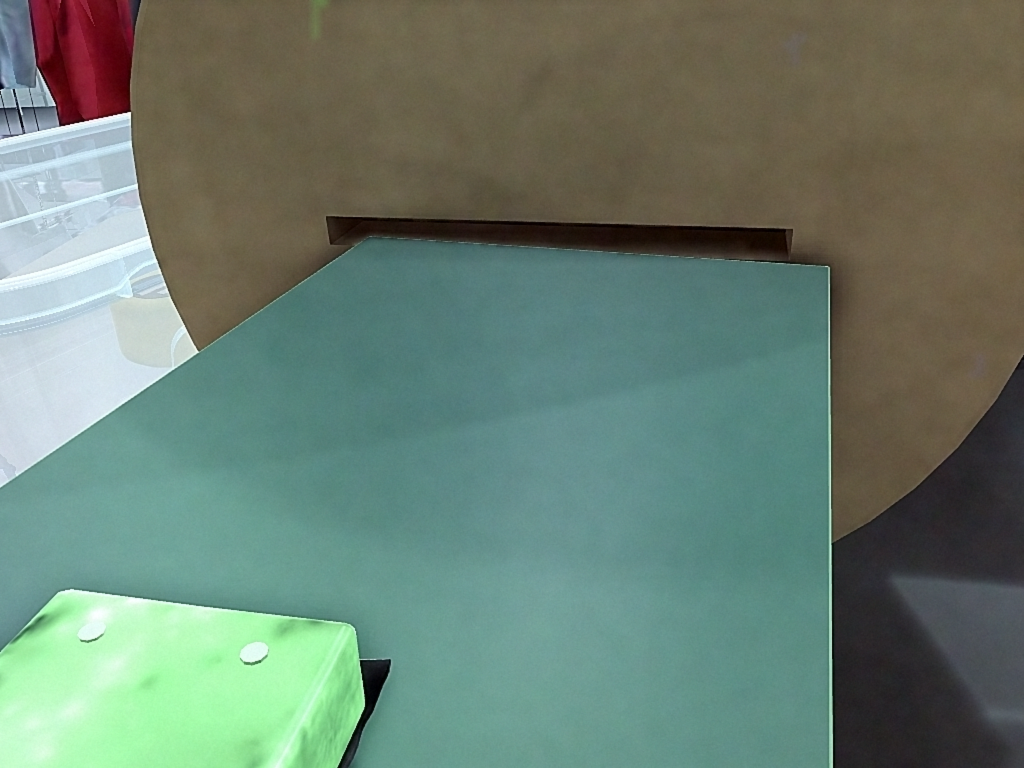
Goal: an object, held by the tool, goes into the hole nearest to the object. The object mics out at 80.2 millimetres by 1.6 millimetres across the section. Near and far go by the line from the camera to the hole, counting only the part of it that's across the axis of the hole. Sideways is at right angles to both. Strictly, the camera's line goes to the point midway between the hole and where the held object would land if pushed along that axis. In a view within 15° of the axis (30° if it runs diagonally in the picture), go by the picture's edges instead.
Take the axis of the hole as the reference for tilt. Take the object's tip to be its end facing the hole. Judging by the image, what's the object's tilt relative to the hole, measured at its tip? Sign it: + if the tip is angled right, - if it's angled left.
4°

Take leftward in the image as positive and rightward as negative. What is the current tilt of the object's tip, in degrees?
-4°

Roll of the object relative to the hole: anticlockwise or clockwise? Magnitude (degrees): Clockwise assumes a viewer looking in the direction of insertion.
0 degrees

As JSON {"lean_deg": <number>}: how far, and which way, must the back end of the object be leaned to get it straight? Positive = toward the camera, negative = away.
{"lean_deg": 3}

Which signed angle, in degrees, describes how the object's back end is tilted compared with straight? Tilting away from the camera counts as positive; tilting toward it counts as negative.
+3°
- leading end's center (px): (579,254)
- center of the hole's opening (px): (544,237)
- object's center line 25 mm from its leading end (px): (537,310)
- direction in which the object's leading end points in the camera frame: [0.32, -0.46, 0.83]
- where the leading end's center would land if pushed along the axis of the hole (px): (585,243)
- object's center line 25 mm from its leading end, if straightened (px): (550,310)
